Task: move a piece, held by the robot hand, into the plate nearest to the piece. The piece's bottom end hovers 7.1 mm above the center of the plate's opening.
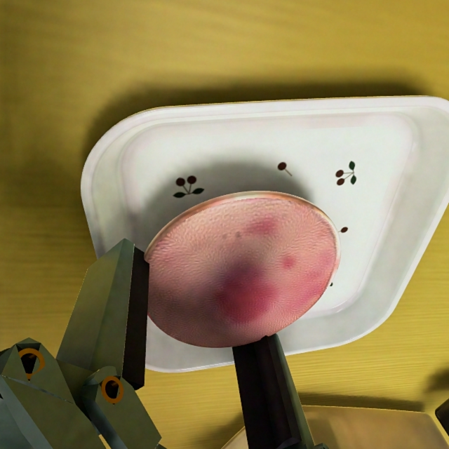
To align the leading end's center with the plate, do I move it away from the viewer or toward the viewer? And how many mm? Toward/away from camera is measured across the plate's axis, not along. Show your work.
Leading end at [242, 278], plate at [278, 268]
Gap along the axis ≈ 7.1 mm
Pushed straight in, it lands at [238, 266]
Its miss has a component of 15.7 px toward the viewer
Scale that way ≈ 1.51 px/mm
Offset = 15.7 / 1.51 = 10.4 mm
Answer: 10.4 mm away
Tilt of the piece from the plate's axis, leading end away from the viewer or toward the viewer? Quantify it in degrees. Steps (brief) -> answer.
If it were straight, the piece would be seen about 48° from end-on
It's seen about 47° from end-on
Its rear end leans 48 - 47 = 1° toward the viewer, so its leading end points away from the viewer
Answer: 1 deg away
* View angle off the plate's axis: 49 deg
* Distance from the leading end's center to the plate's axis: 19.4 mm
